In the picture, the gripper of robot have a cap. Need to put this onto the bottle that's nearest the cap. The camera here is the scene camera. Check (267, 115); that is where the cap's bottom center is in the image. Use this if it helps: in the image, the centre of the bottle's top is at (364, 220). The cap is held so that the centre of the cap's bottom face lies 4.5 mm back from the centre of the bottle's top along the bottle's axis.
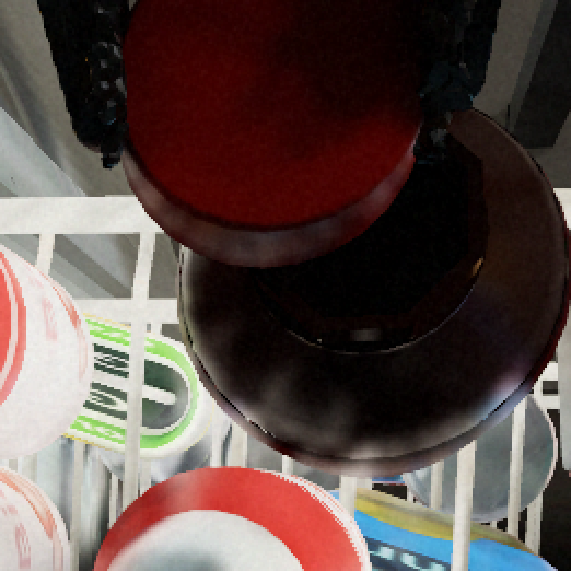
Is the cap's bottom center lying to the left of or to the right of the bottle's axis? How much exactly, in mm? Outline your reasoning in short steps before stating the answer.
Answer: Bottom at (267, 115), bottle at (364, 220)
Gap along the axis ≈ 4.5 mm
Pushed straight on, it lands at (270, 127)
Its miss has a component of 94.8 px left
Scale that way ≈ 9.91 px/mm
Offset = 94.8 / 9.91 = 9.6 mm
So: 9.6 mm left
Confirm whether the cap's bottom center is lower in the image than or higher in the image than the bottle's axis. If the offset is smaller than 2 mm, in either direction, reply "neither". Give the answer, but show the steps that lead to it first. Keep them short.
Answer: Bottom at (267, 115), bottle at (364, 220)
Gap along the axis ≈ 4.5 mm
Pushed straight on, it lands at (270, 127)
Its miss has a component of 99.4 px toward the top of the picture
Scale that way ≈ 9.6 px/mm
Offset = 99.4 / 9.6 = 10.4 mm
So: higher
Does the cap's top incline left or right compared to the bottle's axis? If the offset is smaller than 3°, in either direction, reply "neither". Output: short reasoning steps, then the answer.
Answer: Bottom at (267, 115)
10 mm back along its center line: (268, 89)
If it were straight, that would be at (259, 88)
The difference has a component of 9.2 px right
At about 10.75 px/mm, that's 9.2 / 10.75 = 0.9 mm
Its top leans asin(0.9 / 10) = 5° that way, so its bottom points left
So: right
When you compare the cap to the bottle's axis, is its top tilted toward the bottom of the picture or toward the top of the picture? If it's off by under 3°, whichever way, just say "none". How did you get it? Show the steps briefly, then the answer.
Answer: Bottom at (267, 115)
10 mm back along its center line: (268, 89)
If it were straight, that would be at (259, 88)
The difference has a component of 2.4 px toward the bottom of the picture
At about 10.52 px/mm, that's 2.4 / 10.52 = 0.2 mm
Its top leans asin(0.2 / 10) = 1° that way, so its bottom points toward the top of the picture
So: none
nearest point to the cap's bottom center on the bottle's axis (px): (364, 211)
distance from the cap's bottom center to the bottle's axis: 14.1 mm
